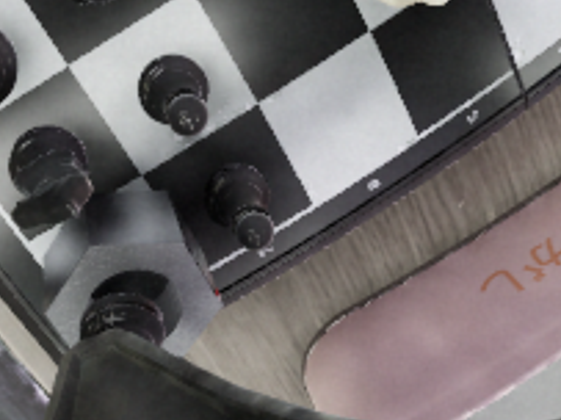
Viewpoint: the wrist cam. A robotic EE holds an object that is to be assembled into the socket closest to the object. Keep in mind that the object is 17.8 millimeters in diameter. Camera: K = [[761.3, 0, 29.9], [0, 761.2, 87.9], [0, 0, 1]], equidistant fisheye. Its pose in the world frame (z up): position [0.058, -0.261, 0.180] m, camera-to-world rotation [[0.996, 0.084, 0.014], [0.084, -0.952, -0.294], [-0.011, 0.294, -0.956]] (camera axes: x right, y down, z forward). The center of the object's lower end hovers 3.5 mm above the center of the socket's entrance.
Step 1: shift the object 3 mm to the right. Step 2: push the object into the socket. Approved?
No. Swing the object's back end 3° to the right and 12° nearer to the camera, pivoting on its leading end. Then make that move, and guide it straight in.
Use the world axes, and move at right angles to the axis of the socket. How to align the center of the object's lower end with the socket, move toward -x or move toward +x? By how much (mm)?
3 mm +x
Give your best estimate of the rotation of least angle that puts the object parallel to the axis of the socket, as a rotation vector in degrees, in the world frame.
[-12, 0, 0]
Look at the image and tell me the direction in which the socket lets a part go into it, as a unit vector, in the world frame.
[0.00, 0.00, -1.00]
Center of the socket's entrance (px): (134, 311)
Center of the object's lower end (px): (120, 320)
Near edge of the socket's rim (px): (127, 270)
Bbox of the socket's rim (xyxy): [85, 269, 182, 350]
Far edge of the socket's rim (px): (141, 349)
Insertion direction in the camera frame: [0.01, -0.29, 0.96]
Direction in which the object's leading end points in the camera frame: [0.02, -0.49, 0.87]
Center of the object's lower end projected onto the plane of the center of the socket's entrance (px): (119, 311)
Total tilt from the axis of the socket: 12°
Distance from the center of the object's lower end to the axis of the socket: 3 mm
